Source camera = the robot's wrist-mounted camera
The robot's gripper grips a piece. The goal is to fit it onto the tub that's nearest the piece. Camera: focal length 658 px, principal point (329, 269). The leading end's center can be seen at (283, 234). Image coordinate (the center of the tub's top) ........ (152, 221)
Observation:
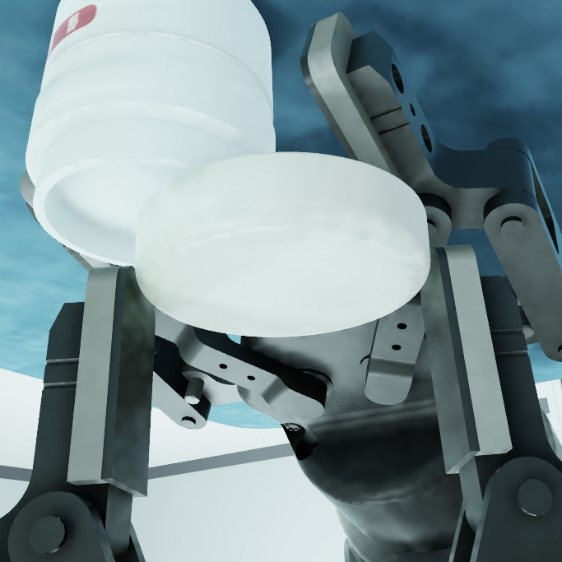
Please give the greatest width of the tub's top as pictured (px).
229 px
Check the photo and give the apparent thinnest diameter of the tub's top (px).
110 px
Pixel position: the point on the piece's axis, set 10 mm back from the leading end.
(285, 280)
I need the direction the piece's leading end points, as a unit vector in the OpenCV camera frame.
[-0.06, -0.90, 0.42]
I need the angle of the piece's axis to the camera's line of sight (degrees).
61.6°
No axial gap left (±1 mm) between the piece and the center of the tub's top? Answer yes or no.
no
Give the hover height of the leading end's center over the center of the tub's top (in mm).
4.8 mm
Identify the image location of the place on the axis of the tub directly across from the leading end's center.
(150, 243)
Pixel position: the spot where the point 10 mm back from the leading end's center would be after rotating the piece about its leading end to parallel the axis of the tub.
(284, 280)
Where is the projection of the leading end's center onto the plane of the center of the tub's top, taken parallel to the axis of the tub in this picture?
(283, 212)
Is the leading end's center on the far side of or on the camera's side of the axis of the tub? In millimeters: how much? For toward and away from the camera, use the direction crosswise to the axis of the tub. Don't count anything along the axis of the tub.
camera's side, 5.7 mm
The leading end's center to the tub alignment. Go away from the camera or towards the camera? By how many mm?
away, 5.7 mm
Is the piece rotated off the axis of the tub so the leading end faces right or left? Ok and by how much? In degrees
left, 1.0°
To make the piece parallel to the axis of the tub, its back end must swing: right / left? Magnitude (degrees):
left, 1.0°
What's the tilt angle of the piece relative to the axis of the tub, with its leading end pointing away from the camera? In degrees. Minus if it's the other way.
-0.8
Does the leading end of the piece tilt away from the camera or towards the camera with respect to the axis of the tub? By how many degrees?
towards, 0.8°
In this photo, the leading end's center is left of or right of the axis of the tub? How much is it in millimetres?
right, 25.6 mm
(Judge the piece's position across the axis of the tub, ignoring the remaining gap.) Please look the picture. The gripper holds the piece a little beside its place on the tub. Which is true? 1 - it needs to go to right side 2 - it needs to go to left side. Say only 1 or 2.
2
